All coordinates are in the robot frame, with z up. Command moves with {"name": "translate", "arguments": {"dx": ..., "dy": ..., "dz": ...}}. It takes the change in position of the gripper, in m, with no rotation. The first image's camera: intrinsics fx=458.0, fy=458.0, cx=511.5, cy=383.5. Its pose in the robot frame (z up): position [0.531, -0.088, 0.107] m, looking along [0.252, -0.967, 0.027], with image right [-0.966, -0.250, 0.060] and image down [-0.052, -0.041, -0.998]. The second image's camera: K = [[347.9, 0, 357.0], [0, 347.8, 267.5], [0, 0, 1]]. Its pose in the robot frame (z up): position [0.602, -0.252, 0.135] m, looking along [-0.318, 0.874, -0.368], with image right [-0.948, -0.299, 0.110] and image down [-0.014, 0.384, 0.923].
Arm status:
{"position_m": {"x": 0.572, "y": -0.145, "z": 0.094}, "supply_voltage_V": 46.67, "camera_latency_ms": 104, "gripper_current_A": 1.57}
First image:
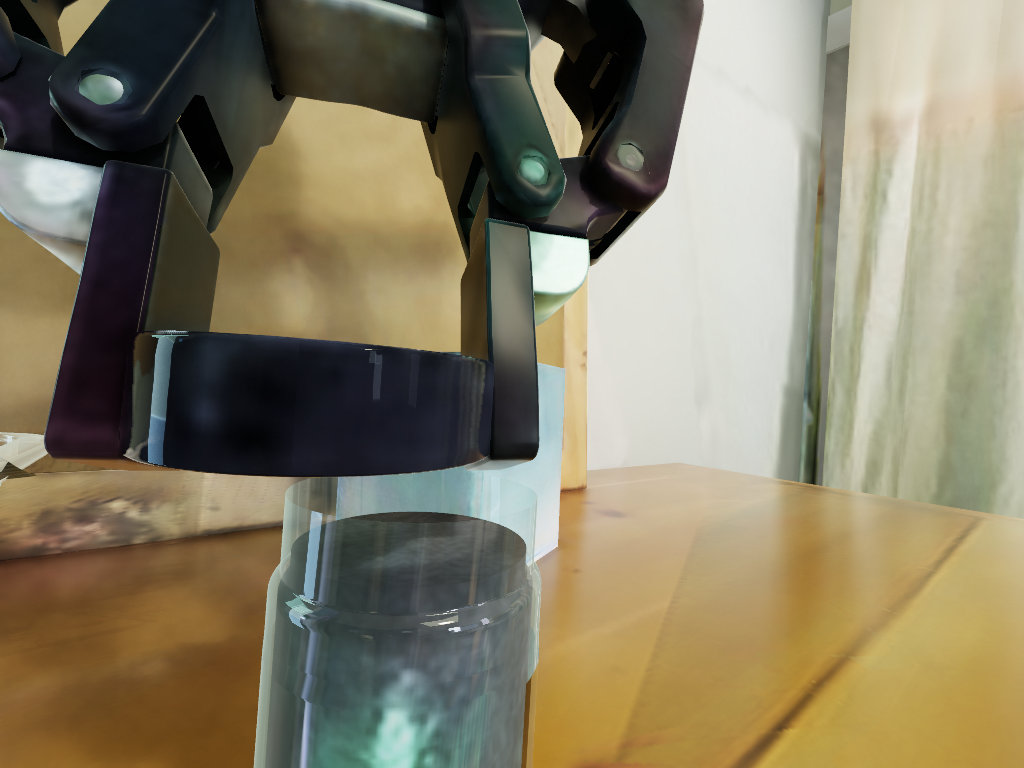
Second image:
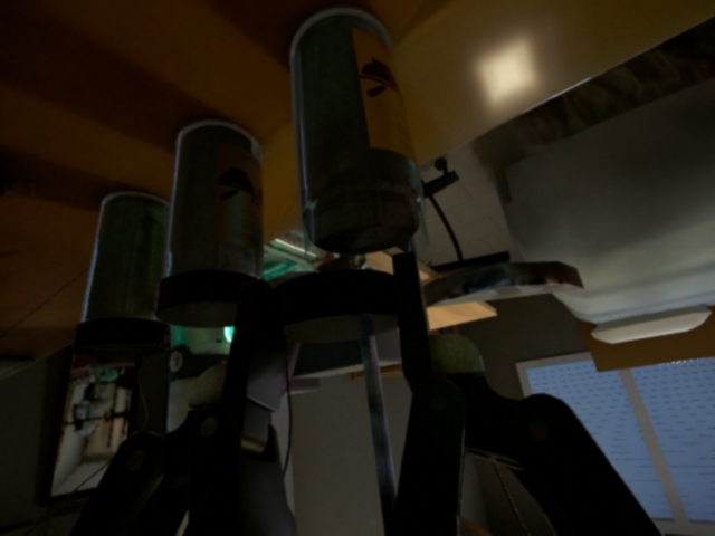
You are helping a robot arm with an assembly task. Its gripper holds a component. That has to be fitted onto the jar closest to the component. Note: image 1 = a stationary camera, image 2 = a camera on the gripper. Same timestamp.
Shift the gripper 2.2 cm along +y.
{"name": "translate", "arguments": {"dx": 0.000, "dy": 0.022, "dz": 0.000}}

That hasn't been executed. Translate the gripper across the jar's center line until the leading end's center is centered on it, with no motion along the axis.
{"name": "translate", "arguments": {"dx": -0.007, "dy": -0.014, "dz": 0.000}}
